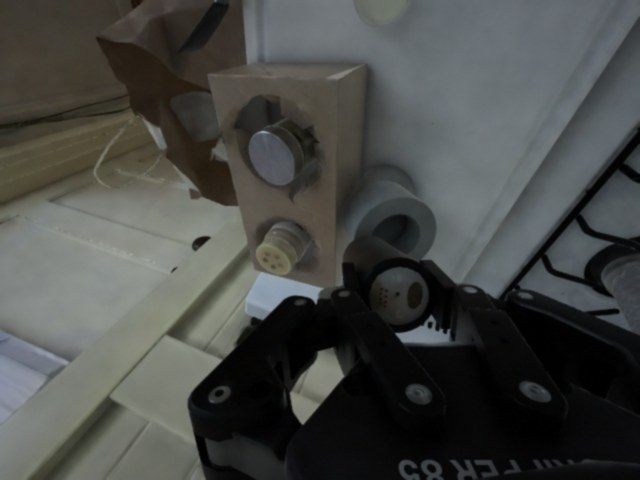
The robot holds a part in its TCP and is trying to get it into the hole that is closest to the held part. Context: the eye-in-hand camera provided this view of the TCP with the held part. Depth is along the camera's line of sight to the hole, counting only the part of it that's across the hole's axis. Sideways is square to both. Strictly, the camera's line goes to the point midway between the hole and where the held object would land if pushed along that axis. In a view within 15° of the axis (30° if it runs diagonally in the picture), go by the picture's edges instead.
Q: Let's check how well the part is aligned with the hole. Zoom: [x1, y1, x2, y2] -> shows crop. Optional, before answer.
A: [220, 150, 450, 380]
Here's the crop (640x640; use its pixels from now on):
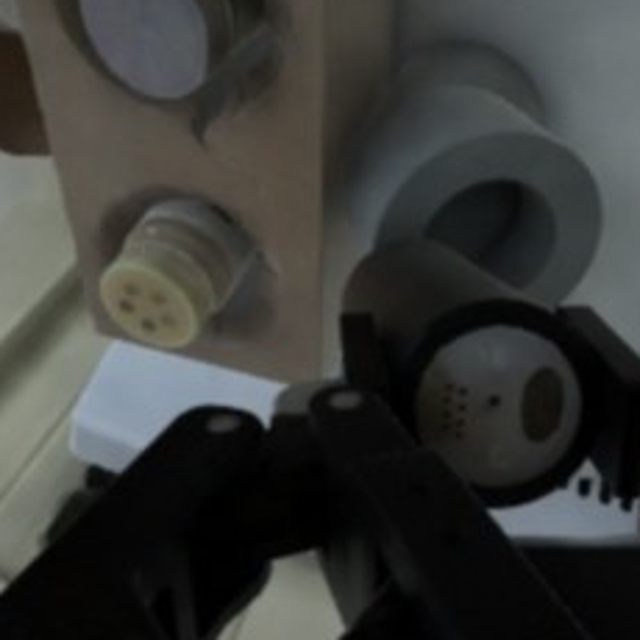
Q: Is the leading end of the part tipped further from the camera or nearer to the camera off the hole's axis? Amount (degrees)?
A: 21° further
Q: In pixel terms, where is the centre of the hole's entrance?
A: [488, 244]
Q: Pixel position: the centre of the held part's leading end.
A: [411, 307]
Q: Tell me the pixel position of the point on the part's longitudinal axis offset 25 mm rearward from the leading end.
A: [426, 326]
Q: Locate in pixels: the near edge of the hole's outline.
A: [458, 191]
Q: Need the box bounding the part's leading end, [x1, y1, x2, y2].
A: [341, 237, 482, 376]
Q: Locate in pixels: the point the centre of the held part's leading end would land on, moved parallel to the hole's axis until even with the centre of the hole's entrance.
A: [400, 286]
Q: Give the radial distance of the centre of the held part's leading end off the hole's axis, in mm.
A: 29.2
